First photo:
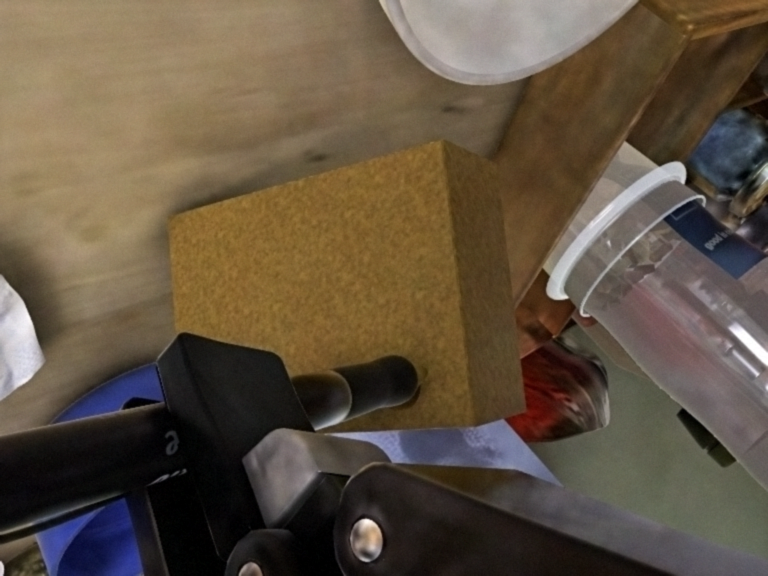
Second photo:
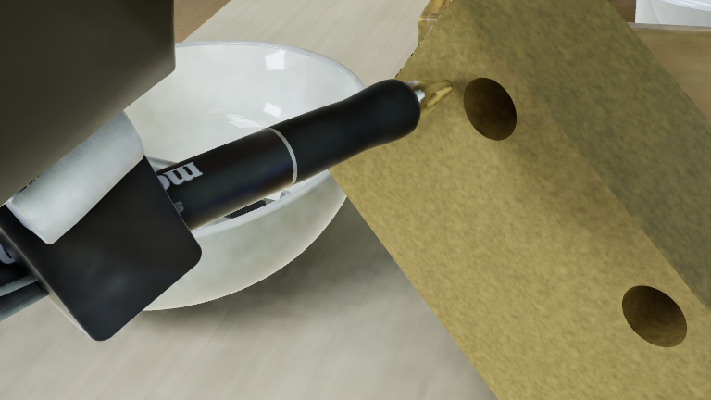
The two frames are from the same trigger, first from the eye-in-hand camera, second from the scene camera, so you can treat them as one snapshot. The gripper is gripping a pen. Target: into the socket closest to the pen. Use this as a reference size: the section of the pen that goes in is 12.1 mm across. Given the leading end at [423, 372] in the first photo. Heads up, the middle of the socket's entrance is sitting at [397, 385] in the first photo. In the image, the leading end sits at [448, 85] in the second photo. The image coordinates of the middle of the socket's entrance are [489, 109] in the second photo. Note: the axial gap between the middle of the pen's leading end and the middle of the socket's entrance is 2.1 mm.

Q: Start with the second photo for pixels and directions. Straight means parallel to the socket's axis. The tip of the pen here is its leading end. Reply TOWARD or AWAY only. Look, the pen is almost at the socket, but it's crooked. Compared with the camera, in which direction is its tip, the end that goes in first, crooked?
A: AWAY
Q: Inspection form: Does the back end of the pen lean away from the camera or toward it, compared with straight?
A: The back end leans 2° toward the camera.
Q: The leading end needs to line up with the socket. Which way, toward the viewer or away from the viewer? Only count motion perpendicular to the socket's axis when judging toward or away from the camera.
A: toward
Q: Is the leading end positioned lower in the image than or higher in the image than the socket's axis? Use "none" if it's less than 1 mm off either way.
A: higher
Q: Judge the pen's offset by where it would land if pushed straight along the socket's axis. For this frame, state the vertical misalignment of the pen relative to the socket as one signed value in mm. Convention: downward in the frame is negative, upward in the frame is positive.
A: +8.5 mm
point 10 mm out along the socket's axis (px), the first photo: [378, 388]
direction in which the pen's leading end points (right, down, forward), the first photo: [0.47, -0.01, 0.88]
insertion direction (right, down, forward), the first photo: [0.53, 0.04, 0.85]
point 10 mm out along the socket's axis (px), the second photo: [457, 127]
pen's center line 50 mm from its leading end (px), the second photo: [260, 164]
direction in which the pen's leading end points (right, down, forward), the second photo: [0.73, -0.36, 0.58]
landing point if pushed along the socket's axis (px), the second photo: [455, 82]
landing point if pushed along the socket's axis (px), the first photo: [427, 371]
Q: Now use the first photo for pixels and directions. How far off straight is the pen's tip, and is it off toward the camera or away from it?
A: 3°, away from the camera
